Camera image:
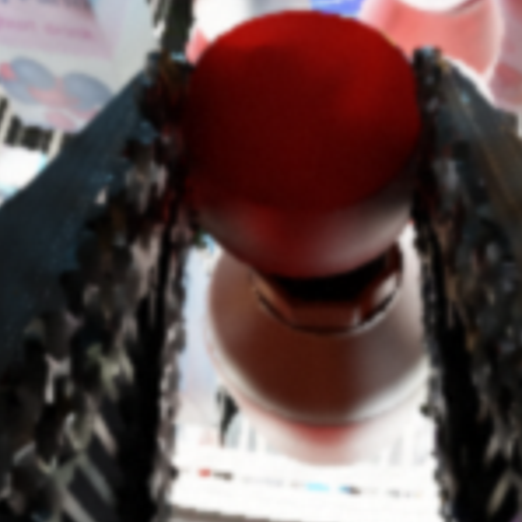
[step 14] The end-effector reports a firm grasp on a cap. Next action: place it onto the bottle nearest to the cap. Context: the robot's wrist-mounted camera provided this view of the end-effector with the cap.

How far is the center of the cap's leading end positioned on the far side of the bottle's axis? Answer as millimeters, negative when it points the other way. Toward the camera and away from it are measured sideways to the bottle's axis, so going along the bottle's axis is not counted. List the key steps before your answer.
Bottom at x=304, y=168, bottle at x=323, y=237
Gap along the axis ≈ 26.1 mm
Pushed straight on, it lands at x=309, y=239
Its miss has a component of 0.9 px to the near side
Scale that way ≈ 5.84 px/mm
Offset = 0.9 / 5.84 = 0.2 mm
=> -0.2

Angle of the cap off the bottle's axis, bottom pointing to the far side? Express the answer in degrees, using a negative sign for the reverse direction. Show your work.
If it were straight, the cap would be seen about 26° from end-on
It's seen about 30° from end-on
Its upper end leans 30 - 26 = 4° to the far side, so its bottom points to the near side
=> -4

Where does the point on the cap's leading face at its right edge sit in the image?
x=423, y=162

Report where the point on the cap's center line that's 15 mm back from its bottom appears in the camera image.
x=302, y=104

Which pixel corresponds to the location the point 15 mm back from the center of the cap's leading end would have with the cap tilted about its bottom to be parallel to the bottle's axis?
x=300, y=111
